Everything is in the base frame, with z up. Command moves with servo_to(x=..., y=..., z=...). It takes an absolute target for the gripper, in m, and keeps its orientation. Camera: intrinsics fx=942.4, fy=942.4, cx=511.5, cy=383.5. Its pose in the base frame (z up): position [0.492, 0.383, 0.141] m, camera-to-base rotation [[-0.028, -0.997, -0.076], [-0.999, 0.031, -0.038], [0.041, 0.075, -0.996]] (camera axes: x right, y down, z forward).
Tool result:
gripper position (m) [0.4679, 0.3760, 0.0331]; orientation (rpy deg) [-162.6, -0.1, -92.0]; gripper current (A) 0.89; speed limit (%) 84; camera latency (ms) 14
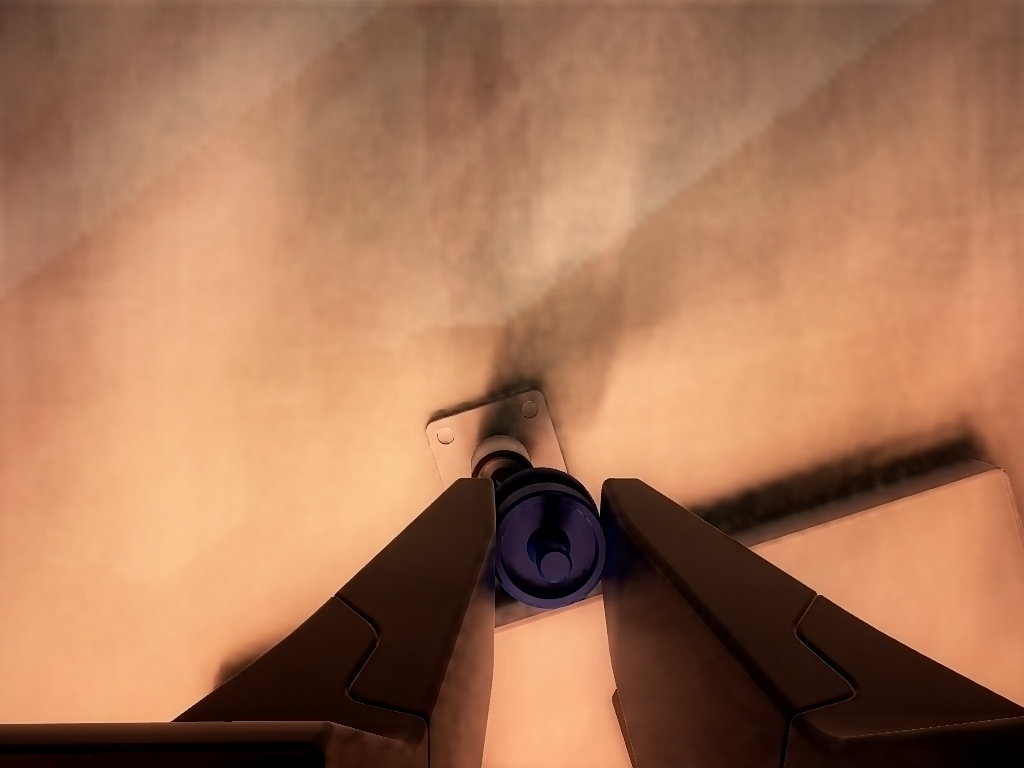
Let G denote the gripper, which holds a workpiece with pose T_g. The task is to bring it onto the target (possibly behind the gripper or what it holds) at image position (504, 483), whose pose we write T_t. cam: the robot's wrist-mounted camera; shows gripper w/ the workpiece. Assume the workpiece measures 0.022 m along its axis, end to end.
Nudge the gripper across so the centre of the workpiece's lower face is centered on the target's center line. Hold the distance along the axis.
servo_to(x=0.4730, y=0.3804, z=0.0331)
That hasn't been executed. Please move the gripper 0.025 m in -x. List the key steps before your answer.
Now at [0.4679, 0.3760, 0.0331]
Move by [-0.0250, 0.0000, 0.0000]
x: 0.4679 - 0.0250 = 0.4429
y: 0.3760 + 0.0000 = 0.3760
z: 0.0331 + 0.0000 = 0.0331
Answer: servo_to(x=0.4429, y=0.3760, z=0.0331)
